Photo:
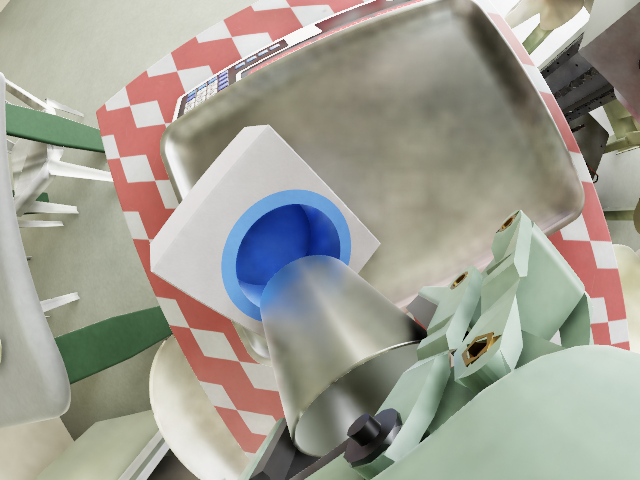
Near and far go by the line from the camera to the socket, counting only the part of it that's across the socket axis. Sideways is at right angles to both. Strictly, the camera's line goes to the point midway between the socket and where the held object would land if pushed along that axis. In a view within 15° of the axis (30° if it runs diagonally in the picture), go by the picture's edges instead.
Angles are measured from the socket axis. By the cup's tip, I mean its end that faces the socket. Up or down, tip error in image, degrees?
Up 10°
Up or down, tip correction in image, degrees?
Down 10°
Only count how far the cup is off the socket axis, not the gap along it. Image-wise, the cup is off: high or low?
Low
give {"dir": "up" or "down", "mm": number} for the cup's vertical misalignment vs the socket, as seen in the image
{"dir": "down", "mm": 9.3}
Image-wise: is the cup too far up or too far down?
Too far down
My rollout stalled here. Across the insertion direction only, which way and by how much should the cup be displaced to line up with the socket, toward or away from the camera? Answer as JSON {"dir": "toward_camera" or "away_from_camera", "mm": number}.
{"dir": "toward_camera", "mm": 15.8}
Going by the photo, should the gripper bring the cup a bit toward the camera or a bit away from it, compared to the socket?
A bit toward the camera, 15.8 mm.
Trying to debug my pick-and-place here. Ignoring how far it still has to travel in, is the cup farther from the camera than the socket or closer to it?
Farther
